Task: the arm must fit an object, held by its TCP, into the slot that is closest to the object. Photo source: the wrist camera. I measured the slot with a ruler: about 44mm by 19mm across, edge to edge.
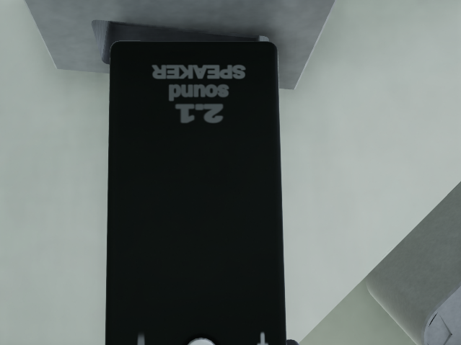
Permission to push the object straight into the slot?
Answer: Not yet. Tilt the object's tail end 5° left and 13° toward the camera, pivoting on its leading end. Turn it 3° clockwise, as seen from its tail end. Move the object 4 mm left and 5 mm away from the camera. Then guide it straight in.
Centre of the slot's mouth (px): (181, 51)
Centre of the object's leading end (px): (195, 51)
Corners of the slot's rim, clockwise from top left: (89, 19), (270, 36), (258, 77), (102, 63)
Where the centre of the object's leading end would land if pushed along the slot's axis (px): (196, 41)
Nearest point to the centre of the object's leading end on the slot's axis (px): (180, 60)
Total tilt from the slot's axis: 14°
